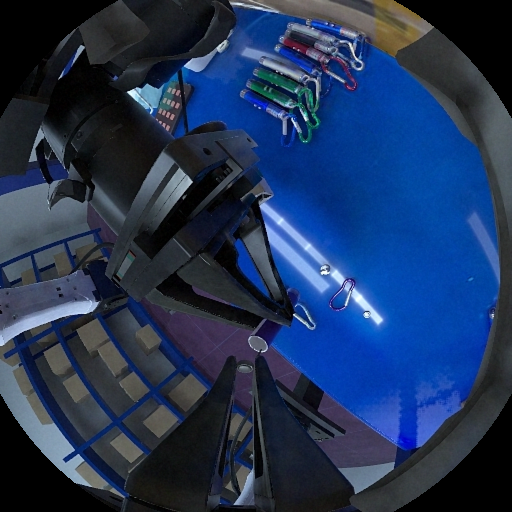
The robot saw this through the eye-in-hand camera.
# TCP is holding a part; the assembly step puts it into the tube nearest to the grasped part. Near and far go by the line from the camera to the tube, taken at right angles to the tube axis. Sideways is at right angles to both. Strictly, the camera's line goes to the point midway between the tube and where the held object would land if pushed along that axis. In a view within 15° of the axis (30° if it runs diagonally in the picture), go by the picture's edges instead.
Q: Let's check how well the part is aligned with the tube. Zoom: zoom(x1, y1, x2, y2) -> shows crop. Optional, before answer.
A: zoom(190, 300, 290, 400)
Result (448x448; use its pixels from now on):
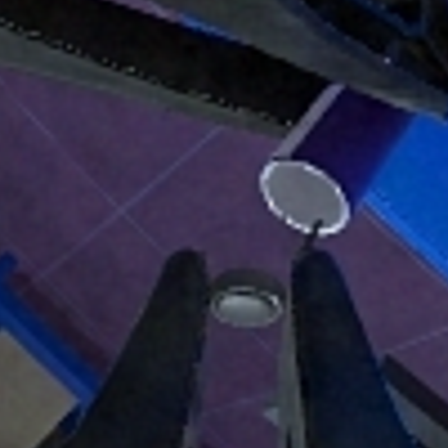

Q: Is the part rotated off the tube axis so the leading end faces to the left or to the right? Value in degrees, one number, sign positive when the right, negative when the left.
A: -26.1

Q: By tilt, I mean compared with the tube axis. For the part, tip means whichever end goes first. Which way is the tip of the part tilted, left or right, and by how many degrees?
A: Left, 26.1 degrees

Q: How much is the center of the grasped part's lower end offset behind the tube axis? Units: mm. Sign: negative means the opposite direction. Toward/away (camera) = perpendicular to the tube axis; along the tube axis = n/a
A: 4

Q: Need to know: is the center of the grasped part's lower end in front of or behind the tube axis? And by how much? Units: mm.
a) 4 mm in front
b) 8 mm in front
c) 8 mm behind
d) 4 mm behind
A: d

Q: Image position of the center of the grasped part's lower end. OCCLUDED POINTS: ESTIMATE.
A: (247, 288)

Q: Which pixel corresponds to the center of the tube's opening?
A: (304, 197)

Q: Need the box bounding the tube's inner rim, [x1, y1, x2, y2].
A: [266, 164, 342, 229]

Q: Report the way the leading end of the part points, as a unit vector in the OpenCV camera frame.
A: [0.02, -0.39, 0.92]

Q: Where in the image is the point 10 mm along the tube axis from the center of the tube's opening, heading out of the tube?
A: (263, 249)

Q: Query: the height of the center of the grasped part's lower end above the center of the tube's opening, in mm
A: 14 mm

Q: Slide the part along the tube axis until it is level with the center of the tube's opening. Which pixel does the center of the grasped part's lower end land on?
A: (301, 217)
